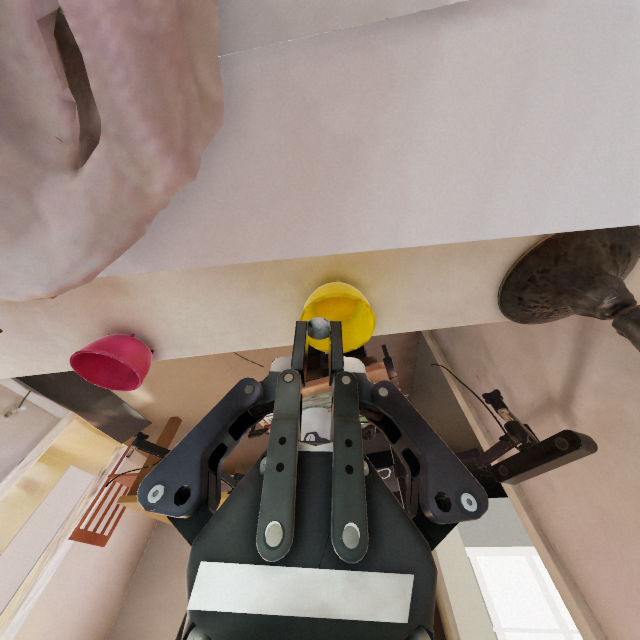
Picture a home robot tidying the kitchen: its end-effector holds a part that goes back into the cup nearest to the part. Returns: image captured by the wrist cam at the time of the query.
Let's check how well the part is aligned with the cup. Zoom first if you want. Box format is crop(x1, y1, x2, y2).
crop(210, 220, 390, 400)
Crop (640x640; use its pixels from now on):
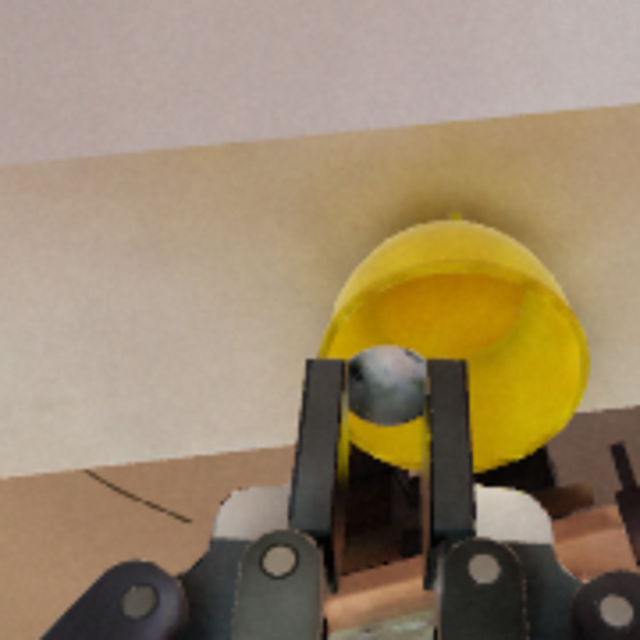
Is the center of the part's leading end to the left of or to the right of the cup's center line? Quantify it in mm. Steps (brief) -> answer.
Leading end at (388, 374), cup at (452, 380)
Gap along the axis ≈ 12.0 mm
Pushed straight in, it lands at (389, 337)
Its miss has a component of 61.8 px to the left
Scale that way ≈ 4.75 px/mm
Offset = 61.8 / 4.75 = 13.0 mm
So: Left, 13.0 mm
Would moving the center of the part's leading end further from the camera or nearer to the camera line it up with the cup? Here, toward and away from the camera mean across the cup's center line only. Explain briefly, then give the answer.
Leading end at (388, 374), cup at (452, 380)
Gap along the axis ≈ 12.0 mm
Pushed straight in, it lands at (389, 337)
Its miss has a component of 44.2 px nearer to the camera
Scale that way ≈ 3.71 px/mm
Offset = 44.2 / 3.71 = 11.9 mm
So: Further
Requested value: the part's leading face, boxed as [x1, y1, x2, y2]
[343, 340, 433, 406]
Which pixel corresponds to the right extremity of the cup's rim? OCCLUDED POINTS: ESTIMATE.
(579, 376)
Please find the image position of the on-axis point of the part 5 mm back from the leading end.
(387, 393)
